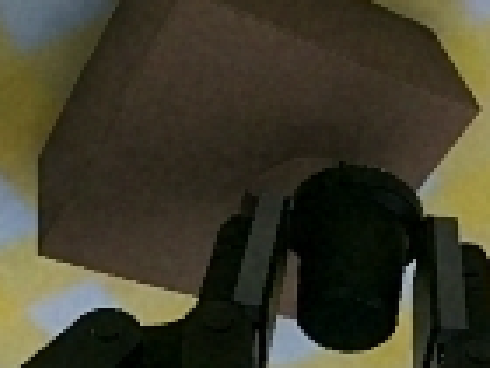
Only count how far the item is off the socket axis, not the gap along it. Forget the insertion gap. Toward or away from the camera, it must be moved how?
Away from the camera

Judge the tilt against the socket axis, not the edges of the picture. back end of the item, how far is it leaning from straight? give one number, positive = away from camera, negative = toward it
-6°

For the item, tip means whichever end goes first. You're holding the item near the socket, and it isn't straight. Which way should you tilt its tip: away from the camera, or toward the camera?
toward

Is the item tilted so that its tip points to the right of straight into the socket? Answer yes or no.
yes

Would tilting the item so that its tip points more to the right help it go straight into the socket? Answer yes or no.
no

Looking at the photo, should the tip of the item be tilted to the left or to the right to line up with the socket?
To the left.

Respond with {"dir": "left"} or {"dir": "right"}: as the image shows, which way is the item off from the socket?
{"dir": "right"}
